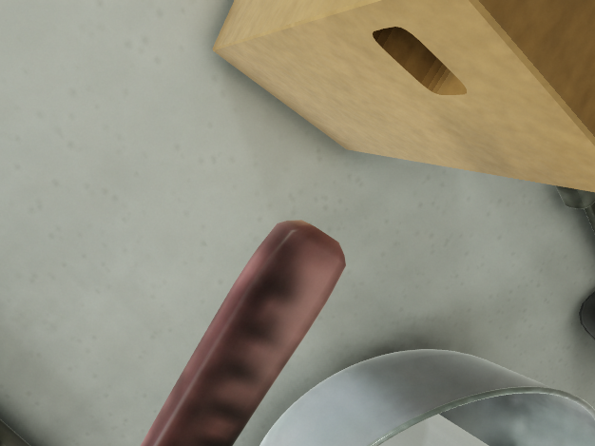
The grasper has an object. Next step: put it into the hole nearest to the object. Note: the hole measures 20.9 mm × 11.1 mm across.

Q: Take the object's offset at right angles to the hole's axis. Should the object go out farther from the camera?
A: Yes
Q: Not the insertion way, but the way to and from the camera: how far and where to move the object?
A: 6.2 mm farther from the camera
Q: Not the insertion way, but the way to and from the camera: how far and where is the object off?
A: 6.2 mm too close to the camera
